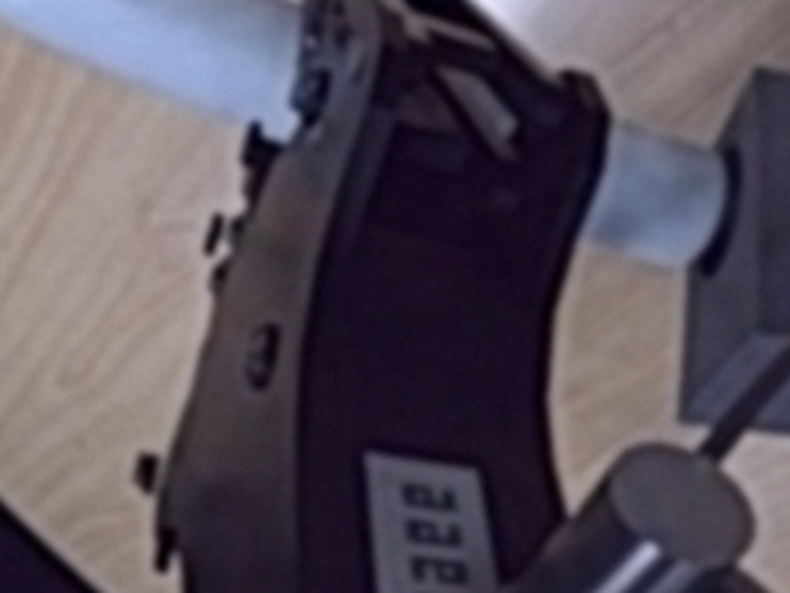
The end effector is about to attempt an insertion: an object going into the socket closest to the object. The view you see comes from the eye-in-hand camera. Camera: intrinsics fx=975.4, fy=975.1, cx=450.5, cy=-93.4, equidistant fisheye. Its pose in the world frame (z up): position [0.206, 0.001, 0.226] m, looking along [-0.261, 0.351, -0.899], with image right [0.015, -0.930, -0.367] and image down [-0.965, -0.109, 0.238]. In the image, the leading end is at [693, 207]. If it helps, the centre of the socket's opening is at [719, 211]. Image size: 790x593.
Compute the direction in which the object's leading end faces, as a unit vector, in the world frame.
[-0.38, -0.84, -0.39]

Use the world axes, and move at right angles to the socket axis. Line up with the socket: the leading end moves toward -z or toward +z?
+z

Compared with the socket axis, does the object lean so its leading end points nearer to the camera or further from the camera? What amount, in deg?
15° further

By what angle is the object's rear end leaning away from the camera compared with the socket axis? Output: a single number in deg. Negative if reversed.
-15

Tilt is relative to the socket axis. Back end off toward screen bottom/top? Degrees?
Toward screen top, 6°

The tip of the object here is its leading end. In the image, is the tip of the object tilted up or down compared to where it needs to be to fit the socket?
down

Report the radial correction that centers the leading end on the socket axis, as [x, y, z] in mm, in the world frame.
[2.1, -1.2, 3.0]

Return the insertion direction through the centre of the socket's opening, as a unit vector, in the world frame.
[-0.17, -0.95, -0.25]

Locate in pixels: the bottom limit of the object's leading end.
[674, 267]

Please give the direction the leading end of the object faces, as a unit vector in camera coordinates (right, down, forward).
[0.92, 0.36, 0.15]

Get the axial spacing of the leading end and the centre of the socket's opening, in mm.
4.2

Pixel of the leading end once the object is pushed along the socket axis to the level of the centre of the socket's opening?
[714, 211]
